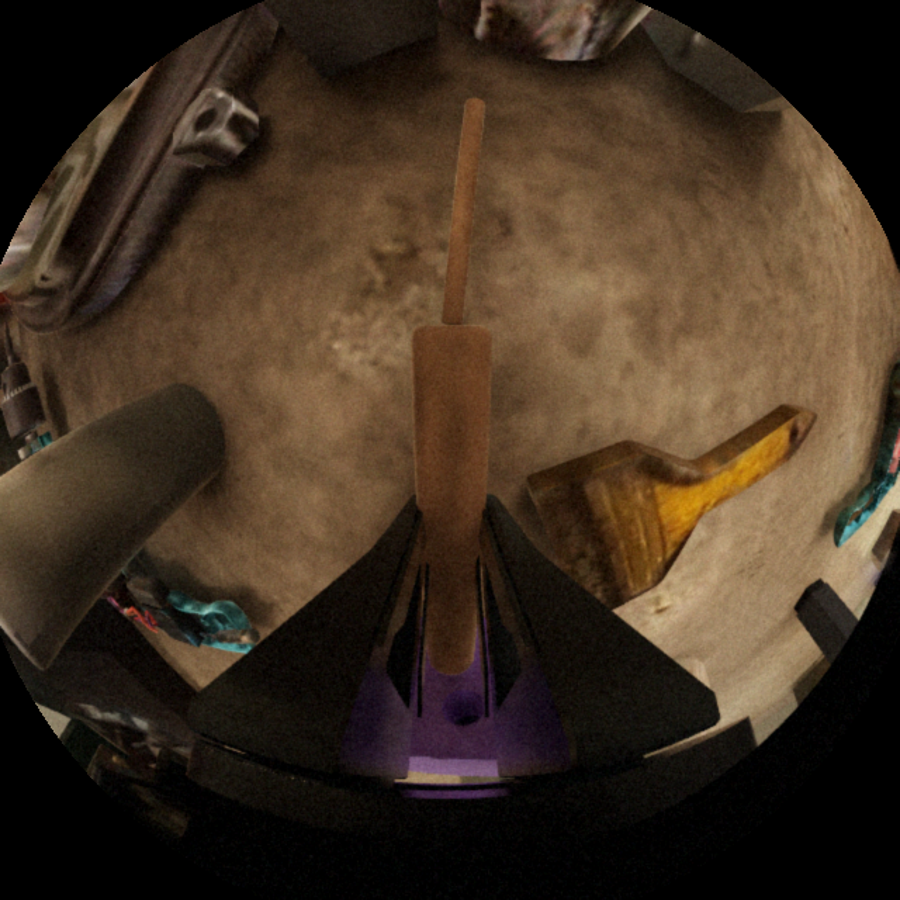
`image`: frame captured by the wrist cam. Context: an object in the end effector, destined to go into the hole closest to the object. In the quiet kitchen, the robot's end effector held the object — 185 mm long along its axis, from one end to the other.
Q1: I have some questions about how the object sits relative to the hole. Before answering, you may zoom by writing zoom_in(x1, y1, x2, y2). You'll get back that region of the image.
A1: zoom_in(360, 520, 600, 760)
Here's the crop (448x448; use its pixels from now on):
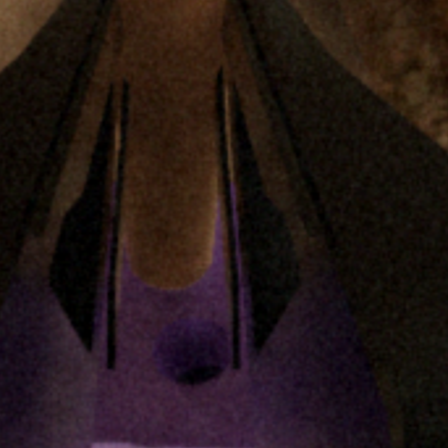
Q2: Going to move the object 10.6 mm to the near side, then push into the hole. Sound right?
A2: No. Swing the object's tail end 8° left, pivoting on its leading end. Then make that move, and push it straight in.
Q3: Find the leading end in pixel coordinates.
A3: (169, 259)
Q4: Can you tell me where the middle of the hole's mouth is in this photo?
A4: (192, 350)
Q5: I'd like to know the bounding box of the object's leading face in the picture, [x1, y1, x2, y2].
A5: [128, 228, 209, 293]
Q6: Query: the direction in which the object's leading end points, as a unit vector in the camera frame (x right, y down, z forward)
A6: [-0.01, 0.93, 0.37]
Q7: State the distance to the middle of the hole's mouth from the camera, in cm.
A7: 16.9 cm
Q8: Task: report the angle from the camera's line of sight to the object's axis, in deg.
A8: 33°
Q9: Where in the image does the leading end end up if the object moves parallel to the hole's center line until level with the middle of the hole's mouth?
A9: (183, 315)
